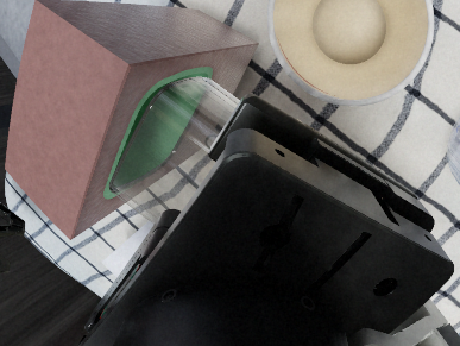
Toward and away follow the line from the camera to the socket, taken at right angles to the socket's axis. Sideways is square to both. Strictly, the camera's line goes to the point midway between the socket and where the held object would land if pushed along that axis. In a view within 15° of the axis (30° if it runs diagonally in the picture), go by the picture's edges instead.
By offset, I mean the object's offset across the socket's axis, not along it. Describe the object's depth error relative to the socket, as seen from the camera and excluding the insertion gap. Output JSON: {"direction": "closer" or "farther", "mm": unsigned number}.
{"direction": "closer", "mm": 7}

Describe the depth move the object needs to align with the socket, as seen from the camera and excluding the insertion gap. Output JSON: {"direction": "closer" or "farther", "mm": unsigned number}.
{"direction": "farther", "mm": 7}

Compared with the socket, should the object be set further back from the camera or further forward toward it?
Further back
